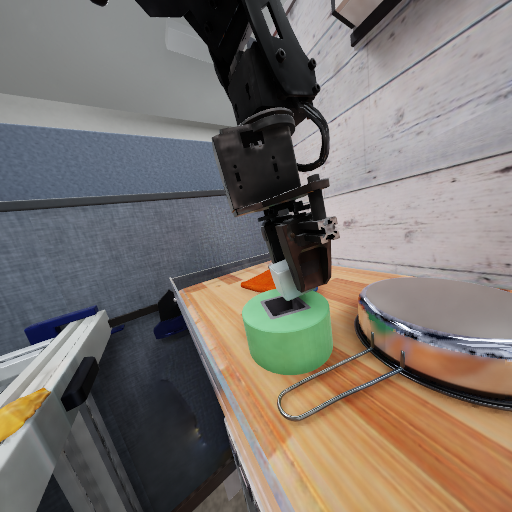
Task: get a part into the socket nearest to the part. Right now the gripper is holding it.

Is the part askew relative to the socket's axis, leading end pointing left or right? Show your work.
Leading end at (295, 289)
20 mm back along its center line: (288, 267)
If it were straight, that would be at (292, 265)
The difference has a component of 4.2 px left
At about 1.31 px/mm, that's 4.2 / 1.31 = 3.2 mm
Its upper end leans asin(3.2 / 20) = 9° that way, so its leading end points right
=> right
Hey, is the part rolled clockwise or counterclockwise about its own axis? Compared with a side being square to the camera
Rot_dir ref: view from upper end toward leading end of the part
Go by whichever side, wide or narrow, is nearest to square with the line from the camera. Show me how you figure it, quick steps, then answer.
Across its leading end, its midline runs from (281, 295) to (309, 283)
Square to the camera, that would run from (280, 293) to (310, 285)
So it's rolled about 17° counterclockwise
=> counterclockwise
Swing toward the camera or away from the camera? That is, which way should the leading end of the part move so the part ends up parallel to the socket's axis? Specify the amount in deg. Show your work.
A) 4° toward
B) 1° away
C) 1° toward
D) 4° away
If it were straight, the part would be seen about 66° from end-on
It's seen about 62° from end-on
Its upper end leans 66 - 62 = 4° toward the camera, so its leading end points away from the camera
=> A
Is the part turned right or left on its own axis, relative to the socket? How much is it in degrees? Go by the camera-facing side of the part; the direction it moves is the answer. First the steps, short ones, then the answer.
Across its leading end, its midline runs from (281, 295) to (309, 283)
Matched to the socket, that would run from (281, 296) to (308, 283)
So it's rolled about 2° left
=> left, 2°
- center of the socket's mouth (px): (283, 304)
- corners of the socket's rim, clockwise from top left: (263, 301), (291, 294), (306, 307), (273, 316)
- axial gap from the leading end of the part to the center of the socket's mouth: 10.6 mm
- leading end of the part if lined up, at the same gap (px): (281, 292)
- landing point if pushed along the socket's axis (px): (296, 301)
